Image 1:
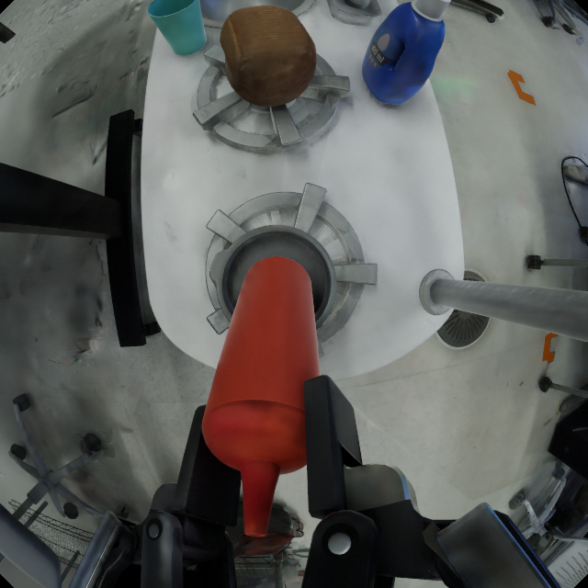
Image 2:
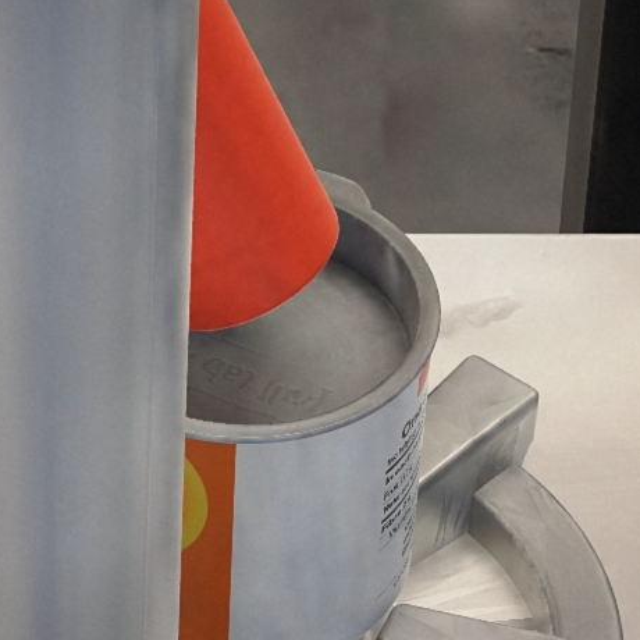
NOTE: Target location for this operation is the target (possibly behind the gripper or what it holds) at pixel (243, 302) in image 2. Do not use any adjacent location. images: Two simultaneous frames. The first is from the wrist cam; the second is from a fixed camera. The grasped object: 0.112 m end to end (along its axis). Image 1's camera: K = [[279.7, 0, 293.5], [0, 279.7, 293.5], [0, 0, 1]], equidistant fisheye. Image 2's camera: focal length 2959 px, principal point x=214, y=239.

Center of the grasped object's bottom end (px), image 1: x=277, y=286
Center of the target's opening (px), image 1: x=276, y=285
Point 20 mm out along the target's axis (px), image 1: x=276, y=288
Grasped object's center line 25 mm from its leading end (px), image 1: x=274, y=315
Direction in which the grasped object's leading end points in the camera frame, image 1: [0.00, -0.53, 0.85]
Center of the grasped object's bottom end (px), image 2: x=247, y=265
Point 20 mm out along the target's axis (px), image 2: x=246, y=209
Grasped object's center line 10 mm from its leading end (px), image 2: x=221, y=220
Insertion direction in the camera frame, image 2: [-0.01, 0.77, 0.64]
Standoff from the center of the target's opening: 8.5 mm
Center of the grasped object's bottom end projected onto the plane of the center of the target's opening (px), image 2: x=246, y=304
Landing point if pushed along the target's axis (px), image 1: x=277, y=284
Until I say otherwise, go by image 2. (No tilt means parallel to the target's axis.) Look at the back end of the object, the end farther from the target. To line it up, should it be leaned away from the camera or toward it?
Toward it
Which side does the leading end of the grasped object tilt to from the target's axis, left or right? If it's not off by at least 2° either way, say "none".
Right
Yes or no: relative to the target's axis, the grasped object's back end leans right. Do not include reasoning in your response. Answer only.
No
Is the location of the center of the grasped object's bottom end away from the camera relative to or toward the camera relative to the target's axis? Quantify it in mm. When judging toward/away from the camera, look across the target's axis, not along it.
Toward, 0.6 mm
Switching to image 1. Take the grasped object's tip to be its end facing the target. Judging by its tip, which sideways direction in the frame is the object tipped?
Right
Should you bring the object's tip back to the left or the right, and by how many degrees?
The left, 3°
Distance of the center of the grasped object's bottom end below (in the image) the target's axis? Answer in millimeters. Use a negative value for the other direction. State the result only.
-0.4
